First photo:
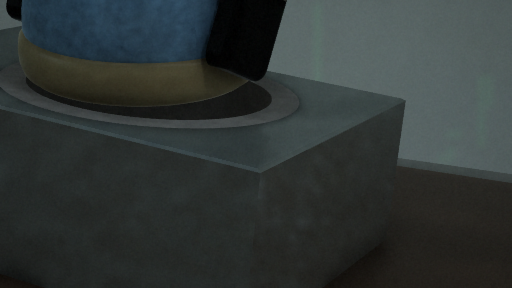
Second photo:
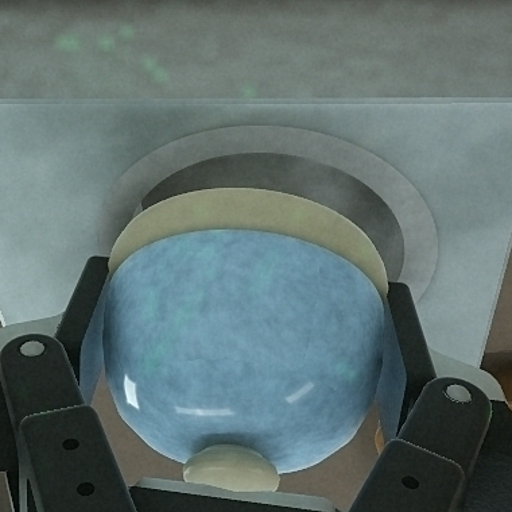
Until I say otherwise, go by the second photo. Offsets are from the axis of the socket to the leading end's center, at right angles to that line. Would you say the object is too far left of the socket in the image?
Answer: Yes
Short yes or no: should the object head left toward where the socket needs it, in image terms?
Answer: No
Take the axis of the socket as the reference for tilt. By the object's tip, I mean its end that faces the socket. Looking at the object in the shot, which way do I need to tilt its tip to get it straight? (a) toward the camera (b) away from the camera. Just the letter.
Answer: b
